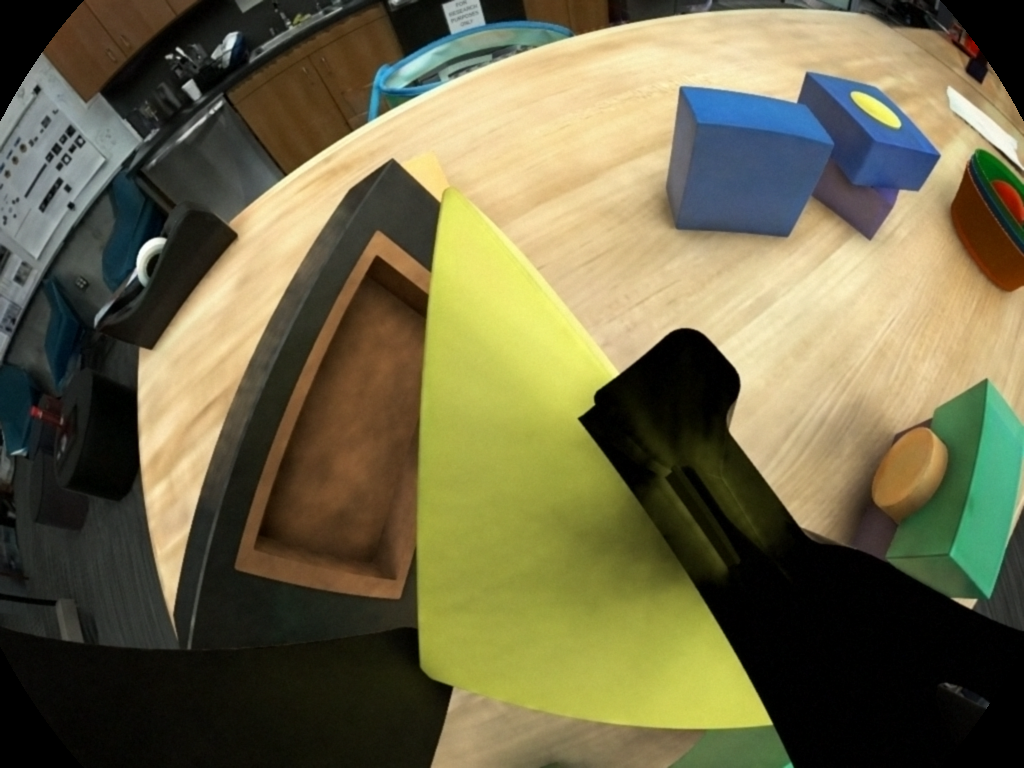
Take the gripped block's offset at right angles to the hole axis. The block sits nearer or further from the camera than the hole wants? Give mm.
Nearer, 3.6 mm.
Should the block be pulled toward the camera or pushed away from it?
pushed
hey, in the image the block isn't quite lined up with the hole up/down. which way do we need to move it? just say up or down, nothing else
down
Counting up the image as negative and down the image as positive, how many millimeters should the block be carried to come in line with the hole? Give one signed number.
+0.7 mm
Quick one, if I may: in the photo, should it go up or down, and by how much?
Down, 0.7 mm
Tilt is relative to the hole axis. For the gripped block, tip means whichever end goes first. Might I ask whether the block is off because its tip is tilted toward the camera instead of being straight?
Yes
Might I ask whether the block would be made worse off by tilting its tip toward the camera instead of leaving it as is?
Yes
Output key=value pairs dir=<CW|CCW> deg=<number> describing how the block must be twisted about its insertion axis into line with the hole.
dir=CW deg=28
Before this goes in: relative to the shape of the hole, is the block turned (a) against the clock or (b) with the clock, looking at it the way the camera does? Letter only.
a
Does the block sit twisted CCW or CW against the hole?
It sits twisted 28° CCW.
